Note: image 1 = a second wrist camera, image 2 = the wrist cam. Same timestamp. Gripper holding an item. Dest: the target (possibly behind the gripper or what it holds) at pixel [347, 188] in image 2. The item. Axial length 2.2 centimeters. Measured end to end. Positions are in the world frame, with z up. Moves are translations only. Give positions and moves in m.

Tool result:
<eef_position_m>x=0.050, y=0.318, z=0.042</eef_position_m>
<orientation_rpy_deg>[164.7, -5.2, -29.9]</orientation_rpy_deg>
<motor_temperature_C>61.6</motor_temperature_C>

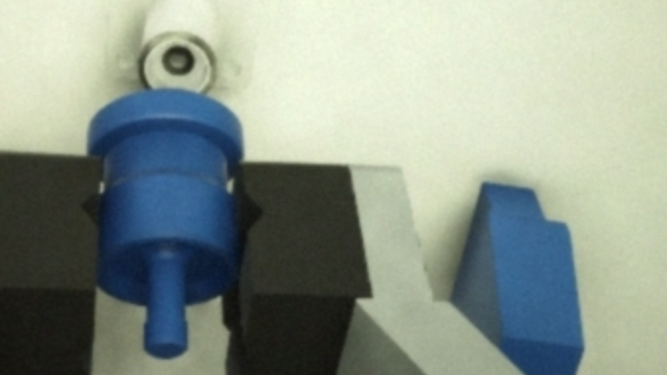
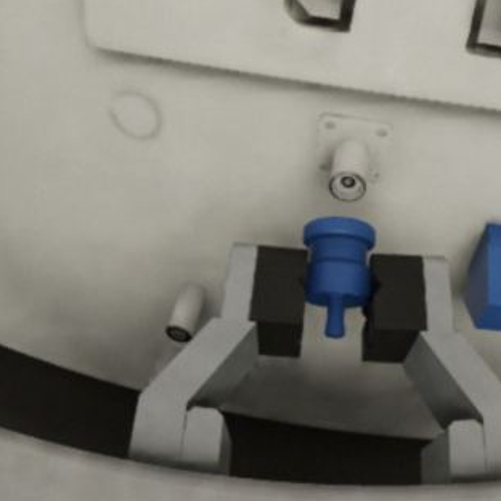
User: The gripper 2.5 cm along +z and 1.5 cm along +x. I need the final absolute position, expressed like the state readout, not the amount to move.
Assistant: x=0.065, y=0.318, z=0.067
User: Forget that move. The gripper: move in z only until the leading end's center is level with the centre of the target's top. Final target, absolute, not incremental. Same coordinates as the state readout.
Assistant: x=0.050, y=0.318, z=0.028
